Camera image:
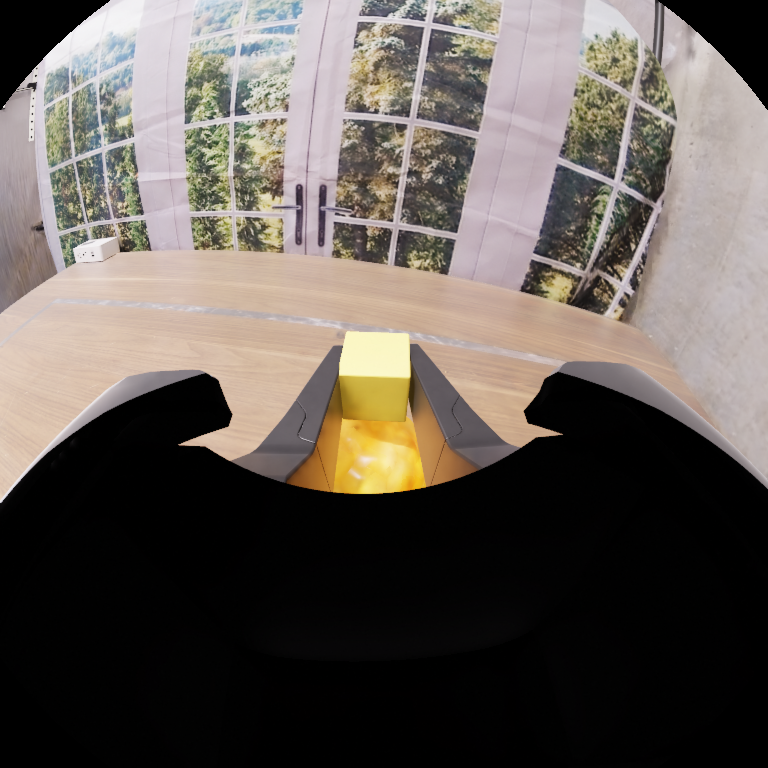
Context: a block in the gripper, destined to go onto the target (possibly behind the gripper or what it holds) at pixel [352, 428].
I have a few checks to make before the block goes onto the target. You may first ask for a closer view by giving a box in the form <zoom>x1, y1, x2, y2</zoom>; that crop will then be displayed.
<zoom>300, 330, 450, 480</zoom>
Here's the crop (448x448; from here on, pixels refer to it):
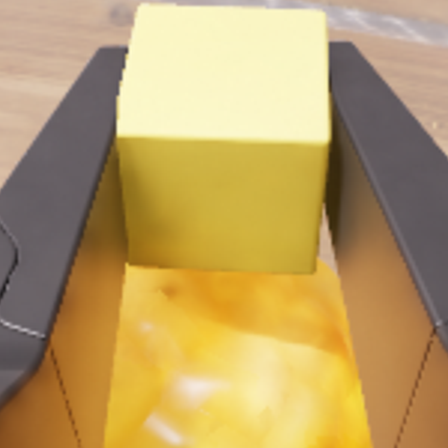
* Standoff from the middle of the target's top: 11 mm

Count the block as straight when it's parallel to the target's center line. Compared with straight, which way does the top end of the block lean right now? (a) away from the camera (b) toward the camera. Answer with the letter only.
b

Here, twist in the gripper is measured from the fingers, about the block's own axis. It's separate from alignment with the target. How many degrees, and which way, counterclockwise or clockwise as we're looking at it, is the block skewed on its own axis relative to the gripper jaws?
5 degrees clockwise

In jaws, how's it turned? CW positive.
+5°

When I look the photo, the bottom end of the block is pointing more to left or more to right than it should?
right

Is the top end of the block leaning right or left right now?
Left

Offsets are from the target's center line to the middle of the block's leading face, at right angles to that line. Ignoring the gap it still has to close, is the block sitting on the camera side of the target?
No

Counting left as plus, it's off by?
-8 mm

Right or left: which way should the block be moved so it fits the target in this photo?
left
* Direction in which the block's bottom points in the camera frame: [-0.02, 0.70, 0.71]
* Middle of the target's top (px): (157, 293)
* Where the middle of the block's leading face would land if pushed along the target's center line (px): (219, 256)
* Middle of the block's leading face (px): (226, 203)
